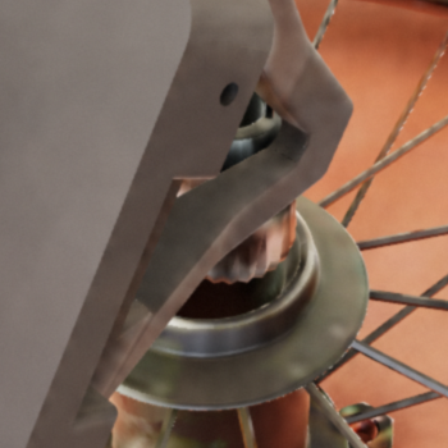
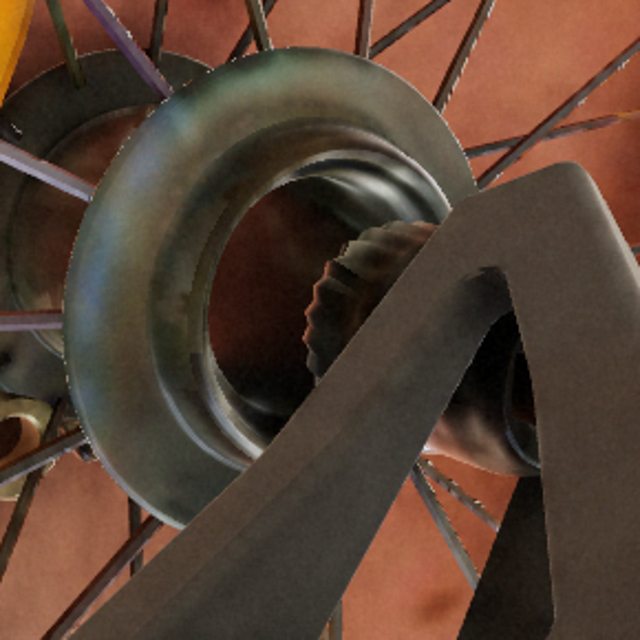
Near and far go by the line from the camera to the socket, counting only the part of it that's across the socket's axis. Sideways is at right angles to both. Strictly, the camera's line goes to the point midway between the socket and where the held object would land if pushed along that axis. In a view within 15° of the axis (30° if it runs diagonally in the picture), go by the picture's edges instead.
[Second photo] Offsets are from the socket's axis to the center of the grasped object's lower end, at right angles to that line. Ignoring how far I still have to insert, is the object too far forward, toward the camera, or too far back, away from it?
It's too far back.

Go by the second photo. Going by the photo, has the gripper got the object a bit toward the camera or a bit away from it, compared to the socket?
A bit away from the camera, 4.0 mm.

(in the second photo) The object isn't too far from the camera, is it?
Yes, it is.
